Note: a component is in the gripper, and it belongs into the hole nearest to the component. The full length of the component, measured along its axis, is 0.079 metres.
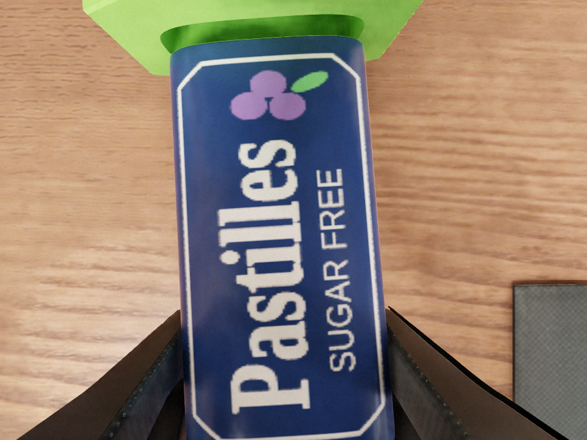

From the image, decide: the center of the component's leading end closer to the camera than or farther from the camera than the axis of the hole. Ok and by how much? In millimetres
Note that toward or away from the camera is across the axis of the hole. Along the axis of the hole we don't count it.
1.6 mm farther

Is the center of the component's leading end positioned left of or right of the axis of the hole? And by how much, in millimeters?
0.6 mm right

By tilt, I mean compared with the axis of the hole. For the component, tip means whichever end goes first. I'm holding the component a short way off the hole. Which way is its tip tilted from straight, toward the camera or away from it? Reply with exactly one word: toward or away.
away

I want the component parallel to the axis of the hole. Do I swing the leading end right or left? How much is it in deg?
0 deg

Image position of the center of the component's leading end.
(266, 58)

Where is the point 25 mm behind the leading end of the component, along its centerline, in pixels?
(273, 171)

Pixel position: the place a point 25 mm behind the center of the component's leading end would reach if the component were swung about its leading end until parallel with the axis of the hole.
(274, 172)

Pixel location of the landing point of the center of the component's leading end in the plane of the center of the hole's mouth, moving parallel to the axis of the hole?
(265, 43)
